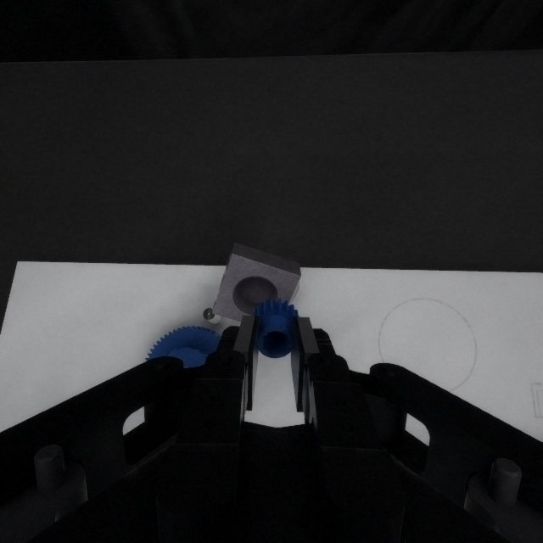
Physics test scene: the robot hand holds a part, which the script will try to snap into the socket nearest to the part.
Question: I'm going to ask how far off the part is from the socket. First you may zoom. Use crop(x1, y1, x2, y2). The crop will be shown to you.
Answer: crop(170, 220, 340, 390)
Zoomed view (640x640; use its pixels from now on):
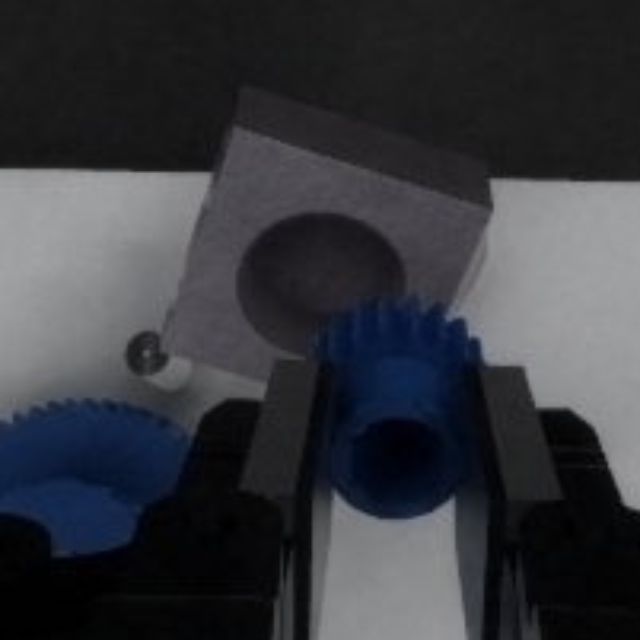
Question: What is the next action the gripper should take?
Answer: Swing the part's tail end 6 degrees away from the viewer, pivoting on its leading end. Move the part 10.1 mm to the left and 0.6 mm away from the viewer. Then push it straight in.
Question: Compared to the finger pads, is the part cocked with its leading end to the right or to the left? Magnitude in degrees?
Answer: 0 degrees
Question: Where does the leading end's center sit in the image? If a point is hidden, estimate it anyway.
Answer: (396, 374)
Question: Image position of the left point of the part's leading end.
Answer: (306, 371)
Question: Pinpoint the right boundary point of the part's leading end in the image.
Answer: (487, 377)
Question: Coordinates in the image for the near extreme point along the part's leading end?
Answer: (400, 291)
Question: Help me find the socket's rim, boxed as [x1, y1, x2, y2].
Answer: [236, 212, 406, 359]
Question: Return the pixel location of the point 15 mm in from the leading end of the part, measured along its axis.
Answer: (397, 437)
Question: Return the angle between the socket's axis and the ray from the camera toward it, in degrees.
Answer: 30
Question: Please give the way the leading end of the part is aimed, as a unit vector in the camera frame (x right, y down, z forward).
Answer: [0.01, -0.35, 0.94]
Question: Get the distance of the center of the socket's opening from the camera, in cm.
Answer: 19.4 cm
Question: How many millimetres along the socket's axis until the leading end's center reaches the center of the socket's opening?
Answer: 21.7 mm
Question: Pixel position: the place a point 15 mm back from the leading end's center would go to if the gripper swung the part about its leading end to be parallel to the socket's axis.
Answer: (398, 448)
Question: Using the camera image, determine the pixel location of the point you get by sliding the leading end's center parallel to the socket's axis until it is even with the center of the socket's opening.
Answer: (395, 285)
